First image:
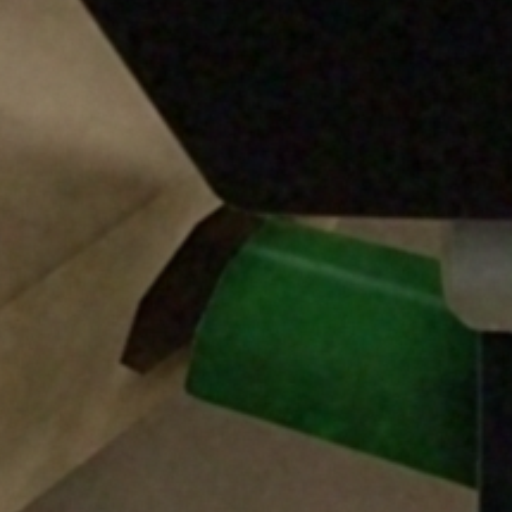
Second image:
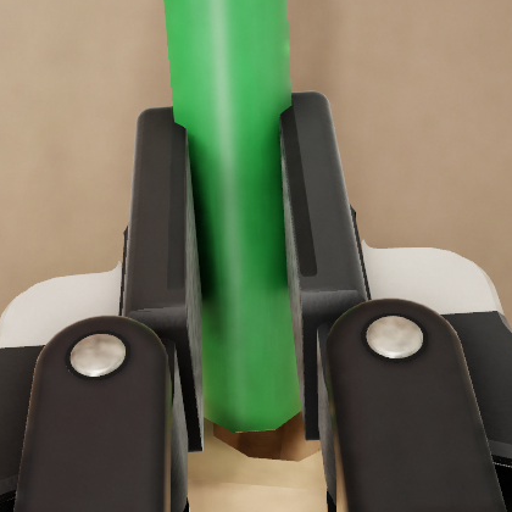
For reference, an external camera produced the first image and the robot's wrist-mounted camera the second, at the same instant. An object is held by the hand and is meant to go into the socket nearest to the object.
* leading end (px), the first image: [230, 311]
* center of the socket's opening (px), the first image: [195, 283]
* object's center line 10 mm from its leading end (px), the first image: [367, 350]
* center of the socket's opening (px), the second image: [269, 428]
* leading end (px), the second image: [251, 401]
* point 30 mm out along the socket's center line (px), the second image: [298, 217]
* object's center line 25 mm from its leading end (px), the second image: [240, 237]
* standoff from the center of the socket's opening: 2.2 mm
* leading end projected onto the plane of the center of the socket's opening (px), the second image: [249, 415]
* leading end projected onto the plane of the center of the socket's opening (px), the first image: [205, 297]
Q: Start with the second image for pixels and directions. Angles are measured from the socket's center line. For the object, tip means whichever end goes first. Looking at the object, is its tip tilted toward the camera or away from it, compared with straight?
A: away
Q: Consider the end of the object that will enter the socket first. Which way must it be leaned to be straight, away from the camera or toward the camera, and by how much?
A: Toward the camera, 8°
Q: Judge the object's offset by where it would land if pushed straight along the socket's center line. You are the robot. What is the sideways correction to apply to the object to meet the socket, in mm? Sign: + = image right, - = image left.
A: +2.9 mm
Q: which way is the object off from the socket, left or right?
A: left
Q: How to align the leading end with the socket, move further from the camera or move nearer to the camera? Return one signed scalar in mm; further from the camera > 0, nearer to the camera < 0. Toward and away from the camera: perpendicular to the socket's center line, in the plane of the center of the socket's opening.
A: -2.7
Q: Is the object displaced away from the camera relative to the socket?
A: Yes
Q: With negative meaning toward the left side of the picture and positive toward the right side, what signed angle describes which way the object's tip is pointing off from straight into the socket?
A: +9°
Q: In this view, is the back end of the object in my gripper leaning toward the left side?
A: Yes
